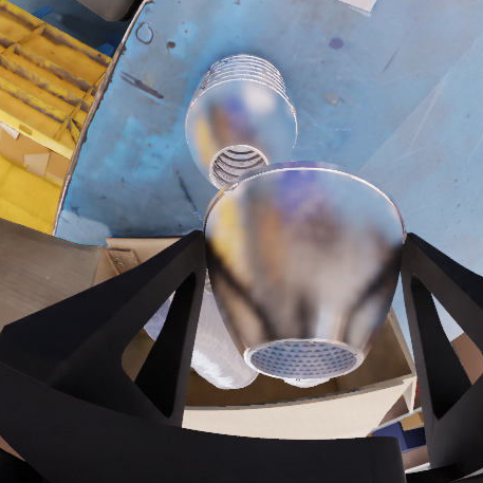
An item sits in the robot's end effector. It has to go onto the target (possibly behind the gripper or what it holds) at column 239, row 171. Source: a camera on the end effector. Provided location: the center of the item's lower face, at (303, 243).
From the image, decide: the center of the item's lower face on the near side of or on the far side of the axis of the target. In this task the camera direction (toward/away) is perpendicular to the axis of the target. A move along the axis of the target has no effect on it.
near side

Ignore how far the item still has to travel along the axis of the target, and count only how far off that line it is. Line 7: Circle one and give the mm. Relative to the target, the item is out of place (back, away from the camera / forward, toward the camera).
Forward, toward the camera, 10.0 mm

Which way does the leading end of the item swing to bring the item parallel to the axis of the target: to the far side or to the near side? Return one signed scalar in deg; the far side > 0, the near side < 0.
+1.2

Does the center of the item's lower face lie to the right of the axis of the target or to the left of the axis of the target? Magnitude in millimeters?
right, 24.0 mm

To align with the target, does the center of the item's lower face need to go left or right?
left
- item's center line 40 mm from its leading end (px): (303, 348)
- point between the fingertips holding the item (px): (303, 247)
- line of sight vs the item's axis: 48.7°
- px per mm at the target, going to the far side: 1.6
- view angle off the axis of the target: 34.9°
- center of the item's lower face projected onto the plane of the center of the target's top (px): (285, 151)
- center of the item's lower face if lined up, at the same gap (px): (239, 266)
